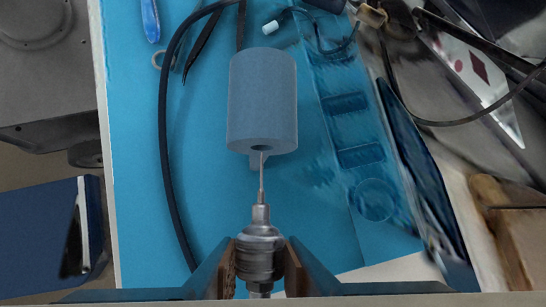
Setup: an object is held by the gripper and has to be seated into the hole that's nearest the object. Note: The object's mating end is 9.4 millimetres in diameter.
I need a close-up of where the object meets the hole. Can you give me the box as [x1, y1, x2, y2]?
[210, 130, 310, 230]
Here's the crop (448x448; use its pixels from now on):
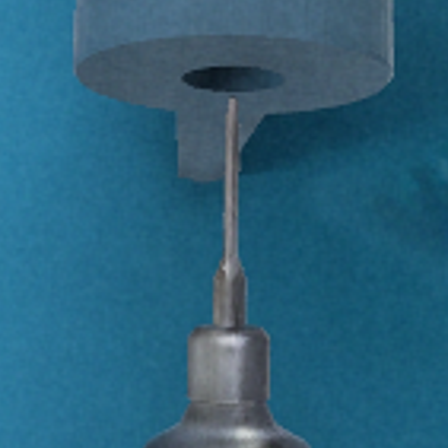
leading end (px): x=233, y=96
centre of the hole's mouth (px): x=233, y=79
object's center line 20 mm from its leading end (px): x=230, y=270
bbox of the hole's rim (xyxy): [181, 66, 285, 91]
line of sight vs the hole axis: 76°
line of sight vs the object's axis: 84°
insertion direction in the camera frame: [0.00, -0.97, 0.23]
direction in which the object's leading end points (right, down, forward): [0.01, -1.00, 0.09]
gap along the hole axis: 3 mm
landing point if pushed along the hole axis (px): x=233, y=72
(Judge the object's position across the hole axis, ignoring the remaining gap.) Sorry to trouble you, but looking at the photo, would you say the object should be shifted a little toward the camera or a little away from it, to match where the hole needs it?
away
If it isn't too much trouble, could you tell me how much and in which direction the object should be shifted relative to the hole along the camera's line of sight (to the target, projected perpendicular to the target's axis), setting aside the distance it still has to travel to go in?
3 mm away from the camera
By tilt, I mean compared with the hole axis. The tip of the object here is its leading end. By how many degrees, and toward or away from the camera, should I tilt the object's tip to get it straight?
8 degrees, away from the camera.
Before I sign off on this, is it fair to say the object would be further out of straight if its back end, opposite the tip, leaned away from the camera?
Yes
